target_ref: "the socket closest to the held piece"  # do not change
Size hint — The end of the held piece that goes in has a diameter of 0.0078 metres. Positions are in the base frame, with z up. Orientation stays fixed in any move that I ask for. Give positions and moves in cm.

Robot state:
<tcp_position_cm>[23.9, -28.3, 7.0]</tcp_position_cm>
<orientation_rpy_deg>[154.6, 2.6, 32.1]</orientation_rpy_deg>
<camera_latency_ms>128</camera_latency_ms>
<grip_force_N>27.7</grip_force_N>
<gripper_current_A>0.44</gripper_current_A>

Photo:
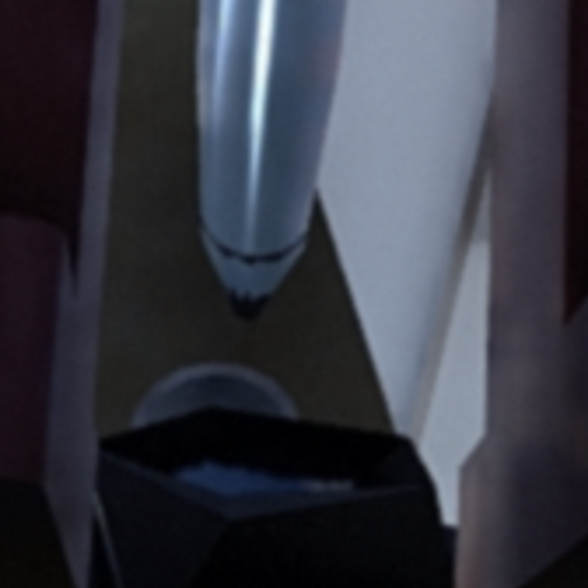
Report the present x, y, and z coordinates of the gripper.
[23.9, -28.3, 7.0]
